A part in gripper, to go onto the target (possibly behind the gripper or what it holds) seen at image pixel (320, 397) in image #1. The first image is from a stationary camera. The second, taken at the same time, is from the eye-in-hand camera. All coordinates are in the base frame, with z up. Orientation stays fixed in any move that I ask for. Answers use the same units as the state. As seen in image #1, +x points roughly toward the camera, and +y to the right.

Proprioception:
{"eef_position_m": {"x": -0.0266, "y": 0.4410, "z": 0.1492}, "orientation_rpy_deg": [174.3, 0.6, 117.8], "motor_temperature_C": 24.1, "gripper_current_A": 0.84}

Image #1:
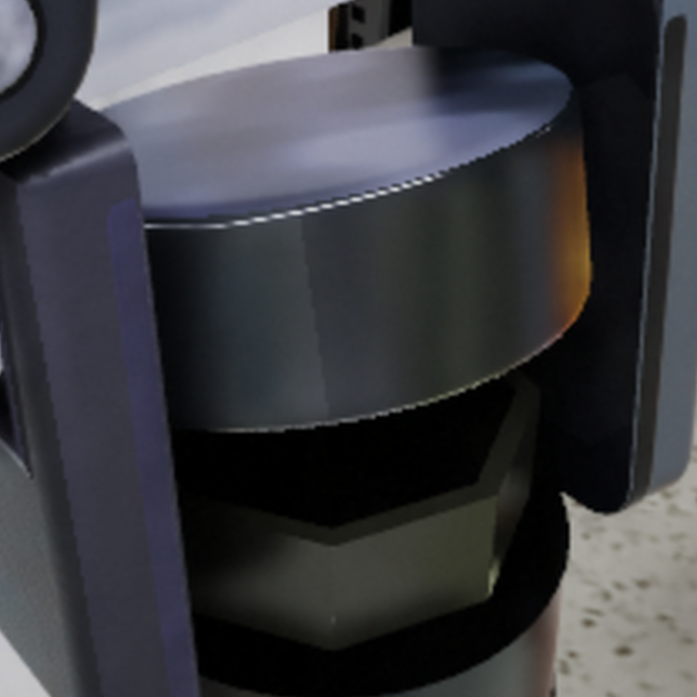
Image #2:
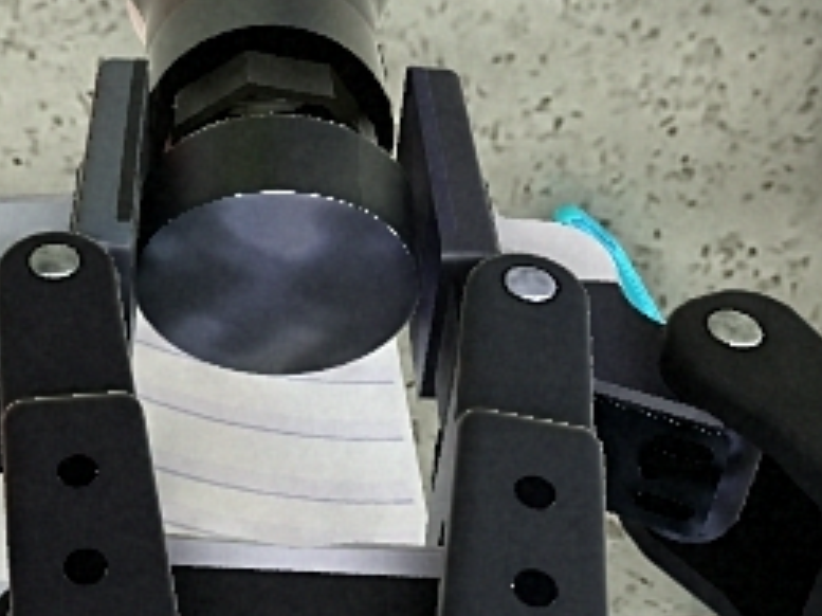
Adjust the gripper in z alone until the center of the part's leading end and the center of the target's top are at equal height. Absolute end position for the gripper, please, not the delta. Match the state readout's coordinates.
{"x": -0.0266, "y": 0.4410, "z": 0.1427}
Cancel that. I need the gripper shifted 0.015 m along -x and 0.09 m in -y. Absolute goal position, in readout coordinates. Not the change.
{"x": -0.0416, "y": 0.3510, "z": 0.1492}
